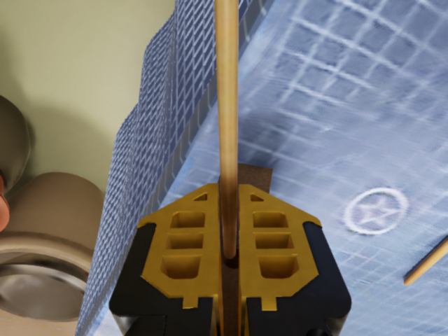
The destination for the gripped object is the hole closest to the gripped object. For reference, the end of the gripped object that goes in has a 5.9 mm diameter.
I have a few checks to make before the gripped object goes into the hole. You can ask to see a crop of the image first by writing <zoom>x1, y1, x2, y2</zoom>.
<zoom>180, 200, 280, 300</zoom>
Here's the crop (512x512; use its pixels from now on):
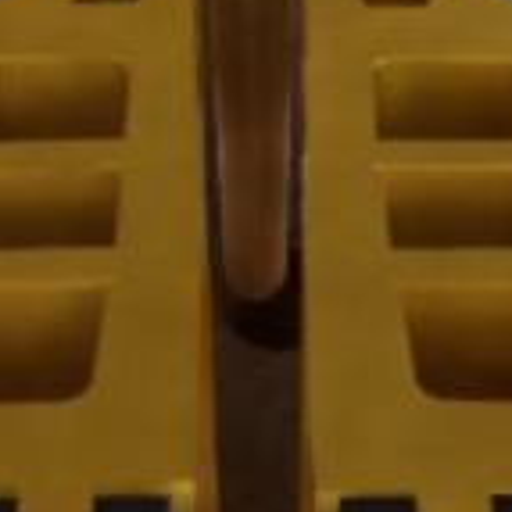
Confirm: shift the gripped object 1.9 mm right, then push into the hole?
No. Swing the gripped object's tail end 5° right and 9° toward the camera, pivoting on its leading end. Then make that move, and push it straight in.
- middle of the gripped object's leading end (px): (255, 288)
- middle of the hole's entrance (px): (277, 297)
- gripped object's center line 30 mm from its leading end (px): (252, 20)
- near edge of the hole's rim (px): (271, 350)
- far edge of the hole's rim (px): (283, 245)
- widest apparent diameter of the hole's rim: 121 px
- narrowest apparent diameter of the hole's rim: 104 px
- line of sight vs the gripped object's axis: 41°
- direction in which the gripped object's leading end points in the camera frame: [0.02, 0.79, 0.61]
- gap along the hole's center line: 1.7 mm
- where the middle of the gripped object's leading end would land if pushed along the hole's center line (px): (254, 299)
